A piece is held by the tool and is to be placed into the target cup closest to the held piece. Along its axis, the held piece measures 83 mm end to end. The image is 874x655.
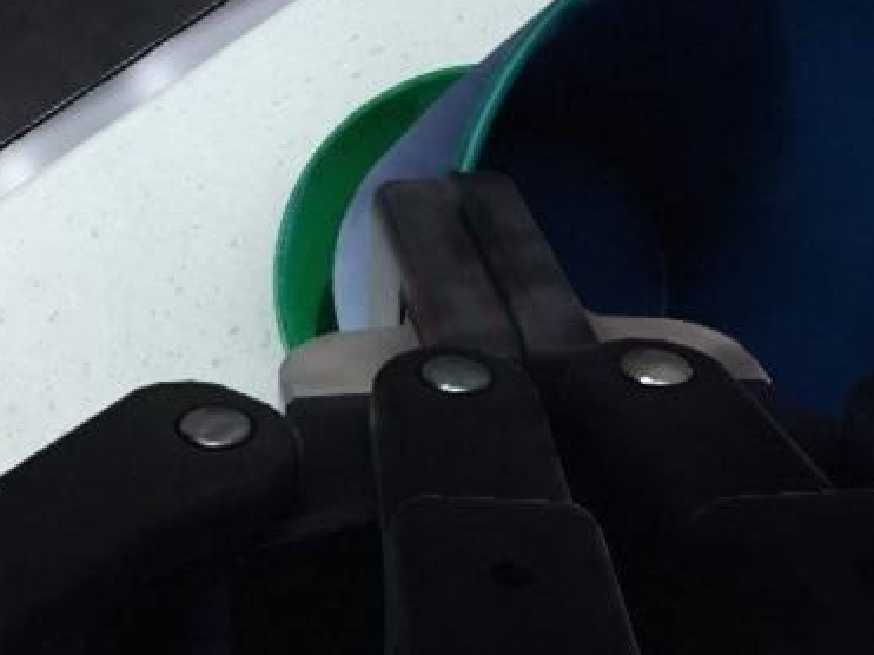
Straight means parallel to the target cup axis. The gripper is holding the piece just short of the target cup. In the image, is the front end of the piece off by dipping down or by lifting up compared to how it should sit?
up
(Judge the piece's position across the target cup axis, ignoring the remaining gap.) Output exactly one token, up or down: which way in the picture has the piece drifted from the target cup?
down
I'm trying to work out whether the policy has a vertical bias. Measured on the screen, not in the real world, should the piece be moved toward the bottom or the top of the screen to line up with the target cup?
Top
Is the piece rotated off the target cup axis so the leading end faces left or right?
Left
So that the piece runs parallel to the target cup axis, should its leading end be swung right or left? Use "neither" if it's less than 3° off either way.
Right
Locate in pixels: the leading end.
(502, 282)
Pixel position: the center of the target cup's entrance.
(507, 286)
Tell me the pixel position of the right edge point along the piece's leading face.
(669, 281)
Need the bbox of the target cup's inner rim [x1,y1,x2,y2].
[283, 71, 734, 515]
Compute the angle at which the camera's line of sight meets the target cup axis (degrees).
15°
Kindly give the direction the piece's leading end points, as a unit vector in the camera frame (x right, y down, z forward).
[-0.13, 0.08, 0.99]
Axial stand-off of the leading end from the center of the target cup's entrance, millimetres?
Hard to tell when looking along the axis: probably 32 to 62 mm. A look from the side would settle it.
